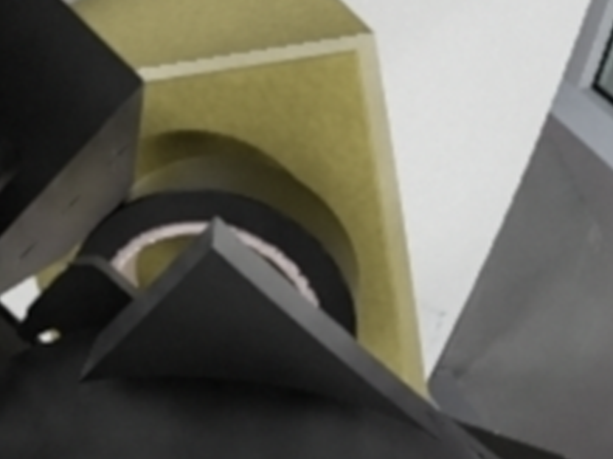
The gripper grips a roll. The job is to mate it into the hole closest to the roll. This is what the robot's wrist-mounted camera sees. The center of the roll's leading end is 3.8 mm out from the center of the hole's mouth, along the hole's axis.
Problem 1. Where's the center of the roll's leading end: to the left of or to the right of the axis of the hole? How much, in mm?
right, 6.7 mm
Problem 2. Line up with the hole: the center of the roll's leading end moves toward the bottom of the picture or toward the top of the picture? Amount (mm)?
up, 2.5 mm
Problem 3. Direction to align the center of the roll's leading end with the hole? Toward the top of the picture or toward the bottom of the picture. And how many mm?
up, 2.5 mm
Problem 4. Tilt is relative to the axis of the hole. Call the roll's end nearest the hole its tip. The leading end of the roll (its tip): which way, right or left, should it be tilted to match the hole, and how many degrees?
Right, 6.1°
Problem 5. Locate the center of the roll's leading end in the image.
(226, 281)
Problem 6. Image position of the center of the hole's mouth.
(200, 259)
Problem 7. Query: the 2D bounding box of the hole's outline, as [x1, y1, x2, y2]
[80, 129, 332, 374]
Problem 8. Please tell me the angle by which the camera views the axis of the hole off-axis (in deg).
29.2°
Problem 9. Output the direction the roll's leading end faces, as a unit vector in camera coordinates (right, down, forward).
[0.13, -0.14, 0.98]
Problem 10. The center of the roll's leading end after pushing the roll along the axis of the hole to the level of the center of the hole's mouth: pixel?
(231, 273)
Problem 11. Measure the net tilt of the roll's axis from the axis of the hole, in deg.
6.5°
